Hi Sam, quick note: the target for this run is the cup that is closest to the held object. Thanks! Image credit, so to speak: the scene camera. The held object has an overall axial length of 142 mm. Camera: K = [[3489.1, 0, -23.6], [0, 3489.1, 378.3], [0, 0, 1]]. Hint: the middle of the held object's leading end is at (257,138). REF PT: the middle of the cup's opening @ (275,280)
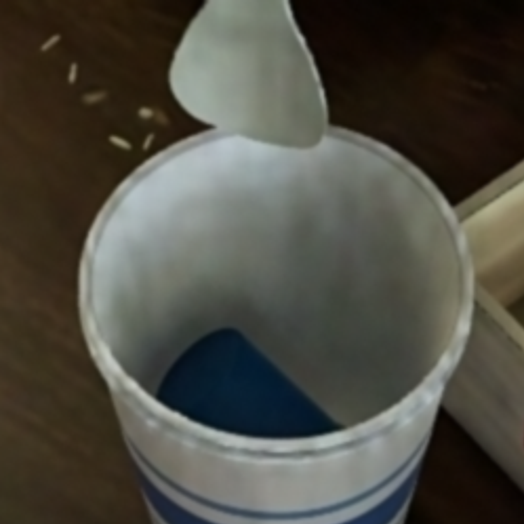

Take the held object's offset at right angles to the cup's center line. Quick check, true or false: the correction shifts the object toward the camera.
False

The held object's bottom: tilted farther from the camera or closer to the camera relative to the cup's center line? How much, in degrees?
0°

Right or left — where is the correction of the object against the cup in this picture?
Right

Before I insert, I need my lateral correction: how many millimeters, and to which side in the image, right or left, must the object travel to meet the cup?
3.1 mm, right

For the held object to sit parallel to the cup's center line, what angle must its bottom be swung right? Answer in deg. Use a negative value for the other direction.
0

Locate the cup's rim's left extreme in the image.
(88,284)

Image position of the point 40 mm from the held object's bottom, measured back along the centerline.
(253,21)

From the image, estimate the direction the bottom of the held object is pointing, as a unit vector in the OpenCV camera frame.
[0.09, 0.52, 0.85]

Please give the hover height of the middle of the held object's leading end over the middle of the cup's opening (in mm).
59.0 mm

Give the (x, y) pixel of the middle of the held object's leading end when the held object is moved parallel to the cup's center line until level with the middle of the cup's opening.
(261,291)
